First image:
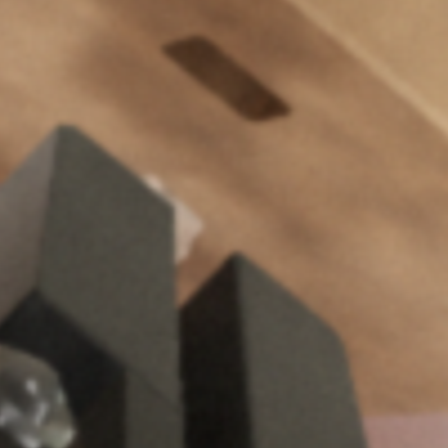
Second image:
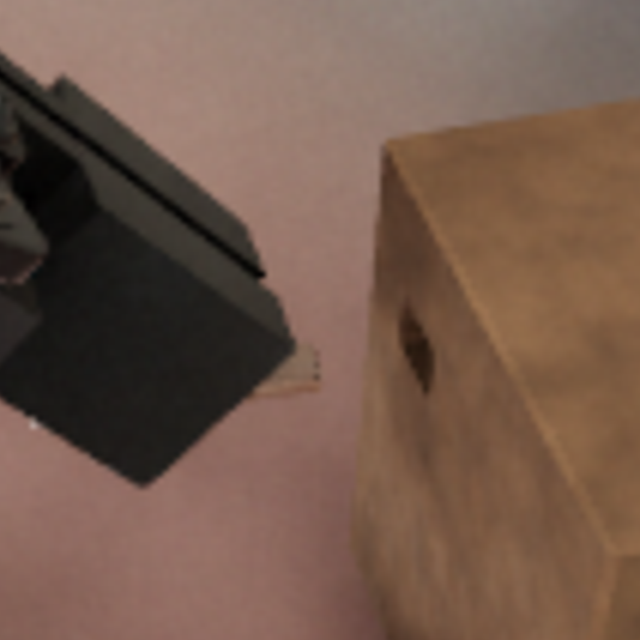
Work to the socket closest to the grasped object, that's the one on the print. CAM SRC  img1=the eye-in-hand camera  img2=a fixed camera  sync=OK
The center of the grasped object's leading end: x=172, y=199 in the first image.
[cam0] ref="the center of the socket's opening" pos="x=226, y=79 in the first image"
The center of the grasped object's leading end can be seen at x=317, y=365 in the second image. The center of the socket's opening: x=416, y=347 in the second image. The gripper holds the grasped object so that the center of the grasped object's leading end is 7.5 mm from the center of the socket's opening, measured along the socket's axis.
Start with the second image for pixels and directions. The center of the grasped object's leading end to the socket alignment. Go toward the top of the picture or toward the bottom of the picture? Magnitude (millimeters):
up, 0.1 mm
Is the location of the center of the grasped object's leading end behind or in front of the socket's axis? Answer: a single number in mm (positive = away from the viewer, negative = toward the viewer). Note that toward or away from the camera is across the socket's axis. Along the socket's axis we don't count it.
-0.4
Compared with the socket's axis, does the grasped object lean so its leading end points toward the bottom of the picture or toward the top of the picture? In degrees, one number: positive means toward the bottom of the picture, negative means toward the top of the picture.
2
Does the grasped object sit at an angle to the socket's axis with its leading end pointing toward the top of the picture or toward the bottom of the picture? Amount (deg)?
down, 2°
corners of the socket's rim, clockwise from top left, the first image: x=155, y=47, x=201, y=33, x=297, y=112, x=250, y=123
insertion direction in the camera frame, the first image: [0.42, -0.75, 0.50]
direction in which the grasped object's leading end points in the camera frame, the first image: [0.50, -0.70, 0.50]
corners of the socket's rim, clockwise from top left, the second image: x=403, y=293, x=434, y=354, x=428, y=402, x=398, y=341
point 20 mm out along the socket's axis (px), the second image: x=149, y=392
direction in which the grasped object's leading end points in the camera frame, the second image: [0.99, -0.13, -0.02]
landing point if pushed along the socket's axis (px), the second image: x=418, y=349
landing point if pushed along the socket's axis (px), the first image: x=233, y=83
